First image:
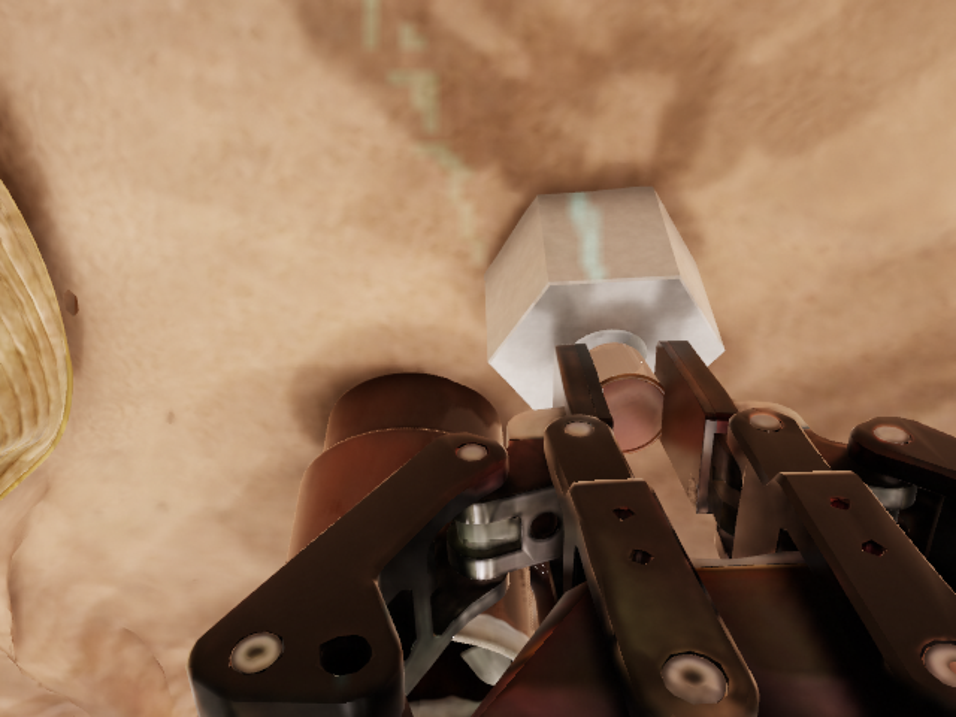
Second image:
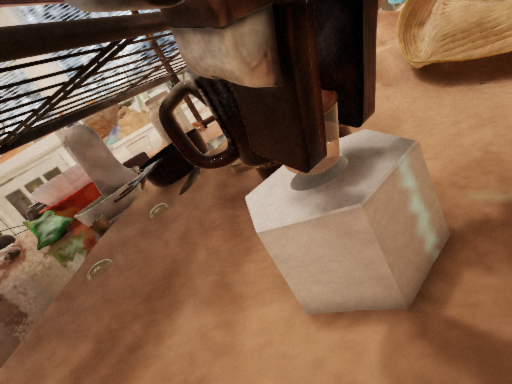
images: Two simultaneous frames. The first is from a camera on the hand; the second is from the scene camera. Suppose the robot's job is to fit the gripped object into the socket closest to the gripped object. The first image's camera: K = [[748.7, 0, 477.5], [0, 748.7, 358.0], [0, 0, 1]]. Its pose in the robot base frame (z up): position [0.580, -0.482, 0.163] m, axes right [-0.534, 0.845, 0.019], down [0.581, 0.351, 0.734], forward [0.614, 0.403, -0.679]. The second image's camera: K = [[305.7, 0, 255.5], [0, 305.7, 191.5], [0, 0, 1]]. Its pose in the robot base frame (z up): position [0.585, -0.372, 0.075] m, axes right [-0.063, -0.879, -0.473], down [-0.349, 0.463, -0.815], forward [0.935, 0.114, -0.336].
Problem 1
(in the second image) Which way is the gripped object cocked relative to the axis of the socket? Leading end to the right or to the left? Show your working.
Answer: Leading end at (310, 157)
10 mm back along its center line: (306, 129)
If it were straight, that would be at (297, 129)
The difference has a component of 7.7 px to the right
At about 3.45 px/mm, that's 7.7 / 3.45 = 2.2 mm
Its rear end leans asin(2.2 / 10) = 13° that way, so its leading end points to the left
Answer: Left

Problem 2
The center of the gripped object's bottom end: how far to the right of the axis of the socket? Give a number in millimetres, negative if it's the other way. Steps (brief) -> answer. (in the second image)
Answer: Leading end at (310, 157), socket at (318, 172)
Gap along the axis ≈ 5.8 mm
Pushed straight in, it lands at (318, 172)
Its miss has a component of 0.1 px to the right
Scale that way ≈ 3.2 px/mm
Offset = 0.1 / 3.2 = 0.0 mm
Answer: 0.0

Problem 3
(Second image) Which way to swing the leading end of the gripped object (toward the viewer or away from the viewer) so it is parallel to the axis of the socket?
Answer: Toward
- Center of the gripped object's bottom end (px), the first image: (609, 375)
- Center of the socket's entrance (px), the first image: (606, 357)
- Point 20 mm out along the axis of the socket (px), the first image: (617, 421)
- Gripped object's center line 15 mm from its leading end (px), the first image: (621, 404)
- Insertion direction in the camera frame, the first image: [-0.02, -0.73, 0.68]
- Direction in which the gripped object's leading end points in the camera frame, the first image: [-0.03, -0.42, 0.91]
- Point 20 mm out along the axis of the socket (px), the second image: (290, 116)
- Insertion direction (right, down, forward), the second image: [0.47, 0.81, 0.34]
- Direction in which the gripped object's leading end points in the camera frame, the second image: [0.25, 0.73, 0.64]
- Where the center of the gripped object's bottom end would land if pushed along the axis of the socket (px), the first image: (606, 357)
